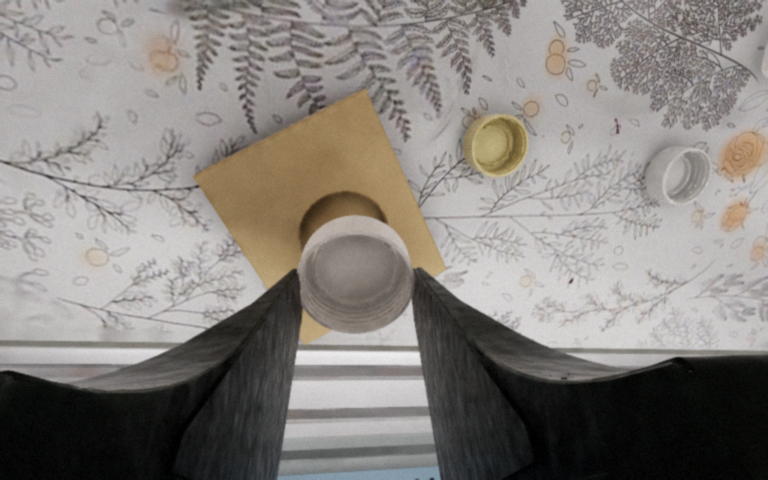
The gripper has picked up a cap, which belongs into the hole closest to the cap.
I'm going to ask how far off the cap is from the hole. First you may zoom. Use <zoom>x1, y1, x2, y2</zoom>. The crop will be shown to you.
<zoom>270, 140, 480, 350</zoom>
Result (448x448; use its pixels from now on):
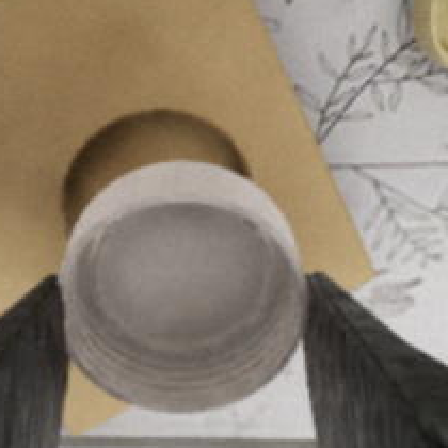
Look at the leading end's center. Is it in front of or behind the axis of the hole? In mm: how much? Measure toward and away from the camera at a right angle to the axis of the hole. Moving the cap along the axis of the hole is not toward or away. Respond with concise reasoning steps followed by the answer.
Leading end at (182, 262), hole at (160, 205)
Gap along the axis ≈ 32.7 mm
Pushed straight in, it lands at (160, 208)
Its miss has a component of 2.7 px away from the viewer
Scale that way ≈ 4.48 px/mm
Offset = 2.7 / 4.48 = 0.6 mm
Answer: 0.6 mm behind
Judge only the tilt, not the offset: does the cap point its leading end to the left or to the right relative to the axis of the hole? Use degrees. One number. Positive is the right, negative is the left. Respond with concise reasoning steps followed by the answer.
Leading end at (182, 262)
10 mm back along its center line: (182, 290)
If it were straight, that would be at (191, 284)
The difference has a component of 10.2 px to the left
At about 6.06 px/mm, that's 10.2 / 6.06 = 1.7 mm
Its back end leans asin(1.7 / 10) = 10° that way, so its leading end points to the right
Answer: 10
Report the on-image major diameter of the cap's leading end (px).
224
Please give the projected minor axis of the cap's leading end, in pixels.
197
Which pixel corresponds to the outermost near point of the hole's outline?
(124, 116)
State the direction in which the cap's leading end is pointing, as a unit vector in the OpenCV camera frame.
[-0.07, -0.41, 0.91]
